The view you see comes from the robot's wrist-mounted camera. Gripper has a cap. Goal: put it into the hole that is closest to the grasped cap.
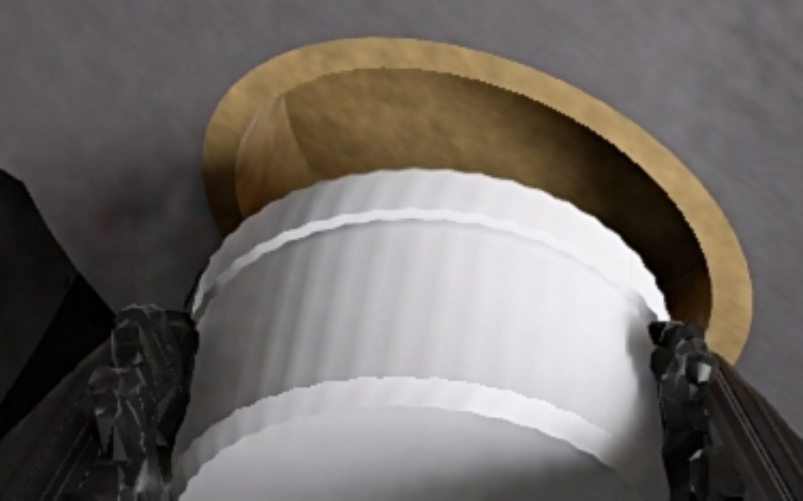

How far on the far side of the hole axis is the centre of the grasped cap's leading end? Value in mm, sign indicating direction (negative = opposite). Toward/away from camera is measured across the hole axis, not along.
0.2

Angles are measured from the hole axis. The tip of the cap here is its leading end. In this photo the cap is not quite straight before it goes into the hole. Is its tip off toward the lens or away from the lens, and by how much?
Away from the lens, 6°

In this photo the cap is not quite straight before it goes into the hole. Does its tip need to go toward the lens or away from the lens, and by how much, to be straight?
Toward the lens, 6°

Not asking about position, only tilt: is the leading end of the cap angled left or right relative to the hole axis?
left
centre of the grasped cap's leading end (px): (430,328)
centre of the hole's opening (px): (463,249)
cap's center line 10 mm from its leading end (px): (423,468)
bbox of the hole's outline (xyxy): [234, 68, 711, 406]
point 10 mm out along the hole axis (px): (418,372)
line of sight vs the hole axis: 54 degrees
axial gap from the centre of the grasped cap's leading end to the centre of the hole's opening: 6.5 mm
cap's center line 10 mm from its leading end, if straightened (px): (380,464)
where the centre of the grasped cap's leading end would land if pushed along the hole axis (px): (459,250)
